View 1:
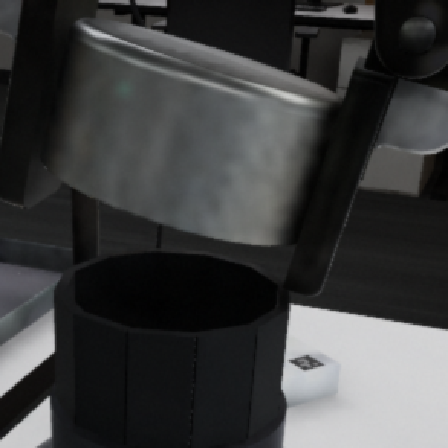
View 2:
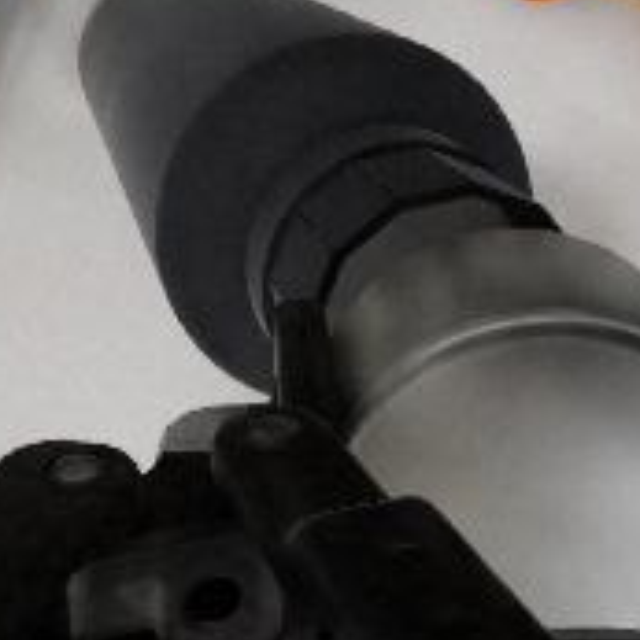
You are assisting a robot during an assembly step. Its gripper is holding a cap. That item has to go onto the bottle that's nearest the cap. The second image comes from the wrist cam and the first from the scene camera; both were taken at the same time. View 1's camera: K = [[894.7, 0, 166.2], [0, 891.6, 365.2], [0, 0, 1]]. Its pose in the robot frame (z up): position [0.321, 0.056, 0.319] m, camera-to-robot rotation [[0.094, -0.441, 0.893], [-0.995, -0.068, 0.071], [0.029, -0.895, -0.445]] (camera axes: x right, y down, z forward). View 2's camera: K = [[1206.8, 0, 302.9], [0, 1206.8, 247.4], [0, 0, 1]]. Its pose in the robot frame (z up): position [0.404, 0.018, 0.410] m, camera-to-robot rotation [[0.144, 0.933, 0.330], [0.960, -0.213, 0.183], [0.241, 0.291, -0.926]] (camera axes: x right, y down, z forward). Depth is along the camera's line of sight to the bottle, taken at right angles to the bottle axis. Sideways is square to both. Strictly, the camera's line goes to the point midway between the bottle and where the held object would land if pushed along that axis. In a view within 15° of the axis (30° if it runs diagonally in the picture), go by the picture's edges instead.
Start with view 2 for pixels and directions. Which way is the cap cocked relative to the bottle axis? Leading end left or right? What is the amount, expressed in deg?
Right, 14°
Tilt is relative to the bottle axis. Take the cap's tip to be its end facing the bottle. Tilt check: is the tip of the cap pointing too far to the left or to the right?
right
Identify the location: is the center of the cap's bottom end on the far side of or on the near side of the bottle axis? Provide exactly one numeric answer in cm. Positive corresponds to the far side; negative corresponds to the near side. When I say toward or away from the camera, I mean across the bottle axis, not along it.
0.3
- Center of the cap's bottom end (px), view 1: (176, 192)
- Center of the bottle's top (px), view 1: (173, 286)
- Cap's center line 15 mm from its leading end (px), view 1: (200, 110)
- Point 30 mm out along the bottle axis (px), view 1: (179, 122)
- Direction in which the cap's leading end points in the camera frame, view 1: [-0.28, 0.88, 0.40]
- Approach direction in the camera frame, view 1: [-0.03, 0.89, 0.45]
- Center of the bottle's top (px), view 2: (452, 331)
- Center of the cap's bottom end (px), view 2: (503, 402)
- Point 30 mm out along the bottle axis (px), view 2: (541, 420)
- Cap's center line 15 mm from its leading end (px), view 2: (523, 466)
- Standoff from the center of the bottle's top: 1.7 cm
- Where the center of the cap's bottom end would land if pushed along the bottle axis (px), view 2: (457, 355)
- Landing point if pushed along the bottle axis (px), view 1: (173, 279)
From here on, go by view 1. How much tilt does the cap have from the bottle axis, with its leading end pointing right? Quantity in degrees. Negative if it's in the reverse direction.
-14
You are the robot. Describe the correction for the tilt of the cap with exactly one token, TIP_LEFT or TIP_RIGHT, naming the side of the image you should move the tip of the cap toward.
TIP_RIGHT
